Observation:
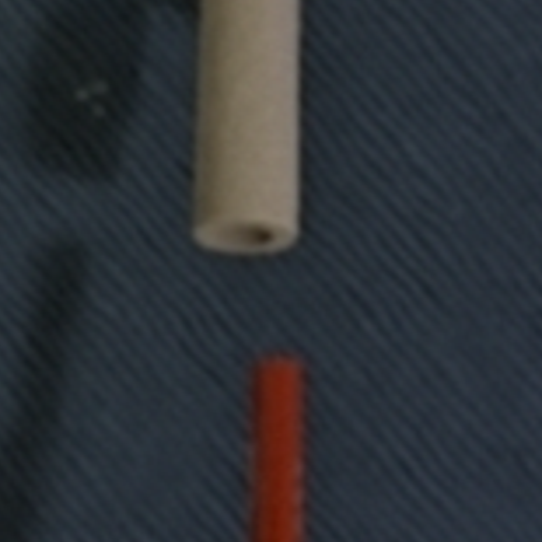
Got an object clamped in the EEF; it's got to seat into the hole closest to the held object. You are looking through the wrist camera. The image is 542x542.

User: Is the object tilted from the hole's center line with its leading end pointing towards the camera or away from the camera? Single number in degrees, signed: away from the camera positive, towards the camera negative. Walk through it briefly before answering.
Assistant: If it were straight, the object would be seen about 78° from end-on
It's seen about 78° from end-on
Its rear end leans 78 - 78 = 0°
So: 0
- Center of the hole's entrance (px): (245, 236)
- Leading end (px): (276, 364)
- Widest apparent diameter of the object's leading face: 48 px
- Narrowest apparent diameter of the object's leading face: 10 px
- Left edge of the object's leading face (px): (252, 364)
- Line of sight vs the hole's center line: 71°
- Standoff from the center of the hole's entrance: 20.9 mm
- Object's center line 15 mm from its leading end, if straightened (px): (275, 462)
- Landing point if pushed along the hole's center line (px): (277, 235)
